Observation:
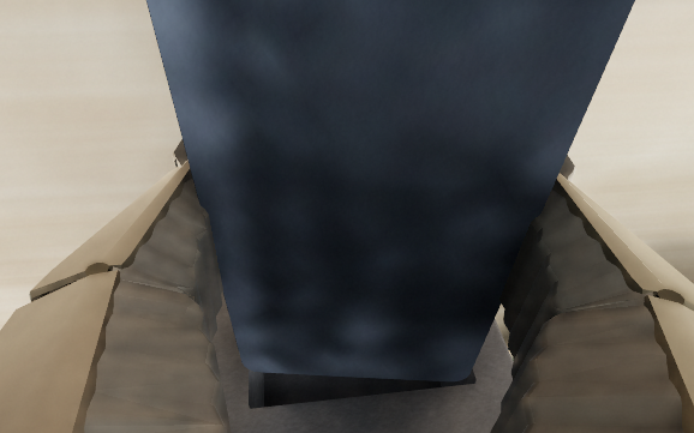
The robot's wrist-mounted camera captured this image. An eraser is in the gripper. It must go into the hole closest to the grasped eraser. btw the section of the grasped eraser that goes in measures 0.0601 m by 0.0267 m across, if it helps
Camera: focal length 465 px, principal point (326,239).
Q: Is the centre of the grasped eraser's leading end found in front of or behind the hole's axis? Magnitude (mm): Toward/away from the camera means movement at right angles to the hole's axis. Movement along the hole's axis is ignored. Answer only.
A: 1 mm behind

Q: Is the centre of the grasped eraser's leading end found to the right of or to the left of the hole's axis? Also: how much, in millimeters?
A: 1 mm left

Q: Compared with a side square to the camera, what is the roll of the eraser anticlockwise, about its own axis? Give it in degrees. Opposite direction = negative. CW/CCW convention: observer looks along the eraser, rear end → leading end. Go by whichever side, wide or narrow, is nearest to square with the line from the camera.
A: 3.0

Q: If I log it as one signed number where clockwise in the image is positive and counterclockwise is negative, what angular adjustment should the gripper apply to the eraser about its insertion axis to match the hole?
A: -9.0°

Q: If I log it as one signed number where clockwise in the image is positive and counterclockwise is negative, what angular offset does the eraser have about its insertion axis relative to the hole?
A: 9.0°

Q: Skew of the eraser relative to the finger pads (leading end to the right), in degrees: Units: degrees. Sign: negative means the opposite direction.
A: 0.4

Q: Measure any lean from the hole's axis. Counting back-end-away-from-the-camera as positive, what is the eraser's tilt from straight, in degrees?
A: 4.5 degrees
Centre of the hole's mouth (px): (356,349)
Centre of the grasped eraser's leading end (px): (355,336)
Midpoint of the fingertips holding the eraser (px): (364,194)
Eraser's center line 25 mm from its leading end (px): (359,275)
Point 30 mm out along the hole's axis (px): (359,284)
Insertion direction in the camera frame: [0.02, 0.69, 0.73]
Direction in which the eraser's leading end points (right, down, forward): [0.00, 0.74, 0.67]
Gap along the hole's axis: 5 mm
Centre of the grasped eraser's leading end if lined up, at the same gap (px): (357,338)
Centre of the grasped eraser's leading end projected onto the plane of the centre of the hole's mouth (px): (354,347)
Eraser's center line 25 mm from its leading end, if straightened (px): (357,281)
